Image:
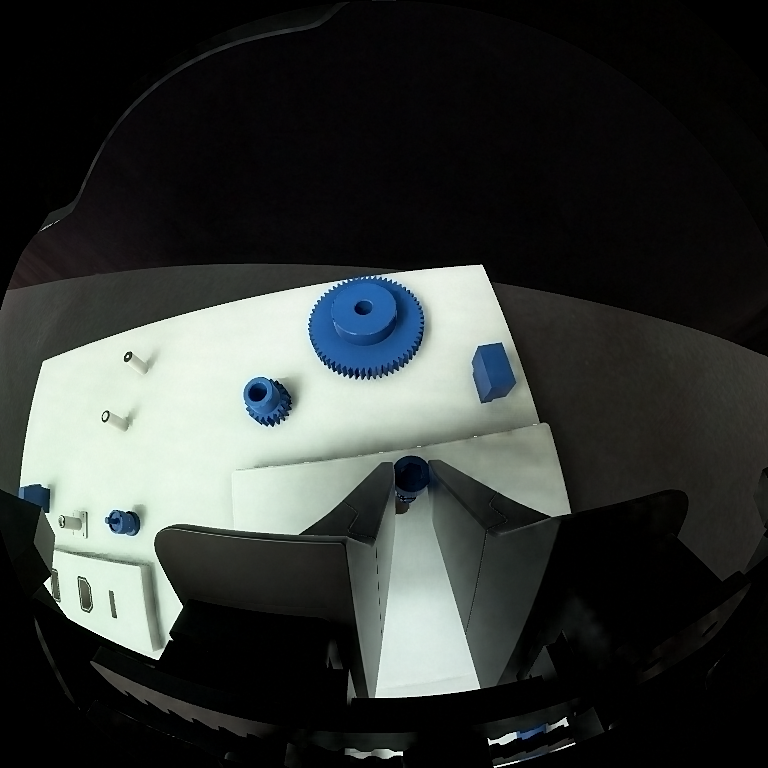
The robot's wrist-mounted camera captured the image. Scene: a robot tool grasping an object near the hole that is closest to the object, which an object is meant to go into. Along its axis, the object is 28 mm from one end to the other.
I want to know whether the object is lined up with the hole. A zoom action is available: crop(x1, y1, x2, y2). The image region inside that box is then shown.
crop(370, 440, 470, 540)
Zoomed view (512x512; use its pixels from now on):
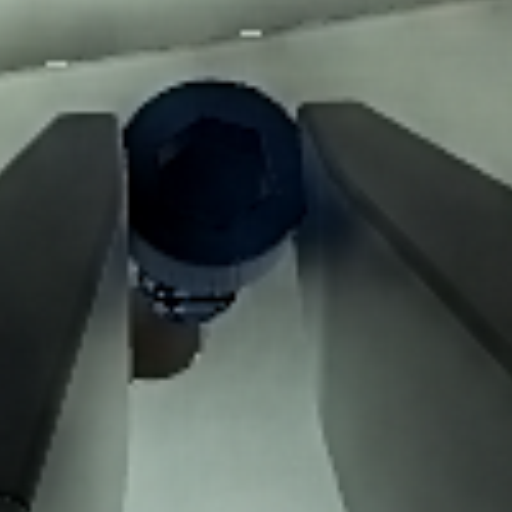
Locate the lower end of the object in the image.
(190, 274)
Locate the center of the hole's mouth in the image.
(152, 324)
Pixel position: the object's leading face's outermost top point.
(189, 224)
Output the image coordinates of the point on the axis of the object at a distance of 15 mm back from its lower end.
(201, 225)
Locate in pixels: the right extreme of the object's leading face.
(242, 273)
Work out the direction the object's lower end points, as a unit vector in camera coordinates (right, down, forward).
[0.01, 0.53, 0.85]
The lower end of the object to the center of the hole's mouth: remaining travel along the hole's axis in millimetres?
Unclear from nearly end-on: probably 0 to 11 mm. A look from the side would settle it.
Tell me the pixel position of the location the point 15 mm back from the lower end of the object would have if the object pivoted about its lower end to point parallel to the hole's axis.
(196, 254)
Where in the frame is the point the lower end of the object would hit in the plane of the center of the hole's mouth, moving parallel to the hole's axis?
(188, 280)
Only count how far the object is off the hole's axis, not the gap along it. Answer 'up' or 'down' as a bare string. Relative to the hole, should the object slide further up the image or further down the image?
down
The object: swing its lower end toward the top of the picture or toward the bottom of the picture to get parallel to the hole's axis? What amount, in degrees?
8° up
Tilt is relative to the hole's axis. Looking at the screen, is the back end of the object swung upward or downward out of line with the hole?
upward
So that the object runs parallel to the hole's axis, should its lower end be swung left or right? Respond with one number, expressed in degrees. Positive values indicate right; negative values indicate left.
1
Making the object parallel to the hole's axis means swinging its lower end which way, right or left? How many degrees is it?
1° right
